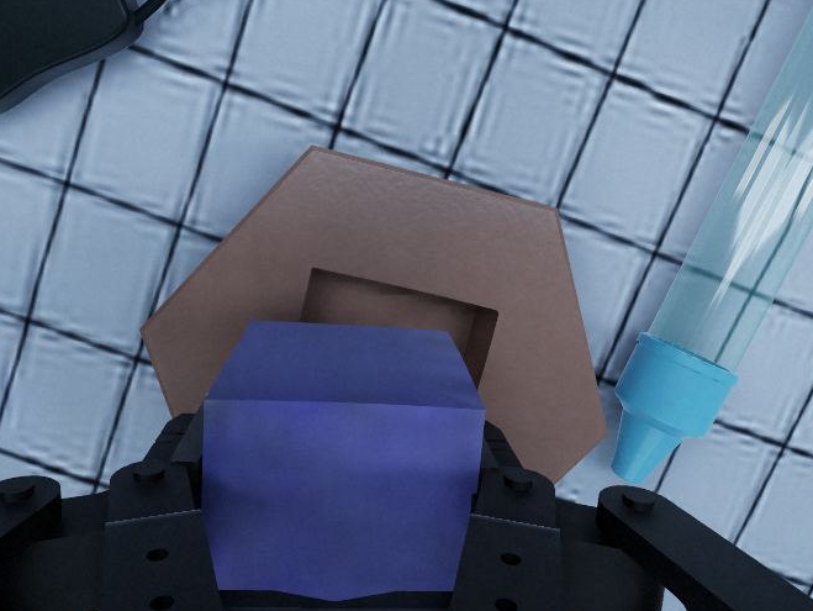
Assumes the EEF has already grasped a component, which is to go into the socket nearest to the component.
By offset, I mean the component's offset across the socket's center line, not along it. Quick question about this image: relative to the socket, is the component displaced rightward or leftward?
It's displaced leftward.

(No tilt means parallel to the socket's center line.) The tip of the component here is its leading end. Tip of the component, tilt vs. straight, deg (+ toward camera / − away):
2°

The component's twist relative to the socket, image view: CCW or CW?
CCW

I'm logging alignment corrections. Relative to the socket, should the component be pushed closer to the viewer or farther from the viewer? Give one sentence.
It should be pushed closer to the viewer.
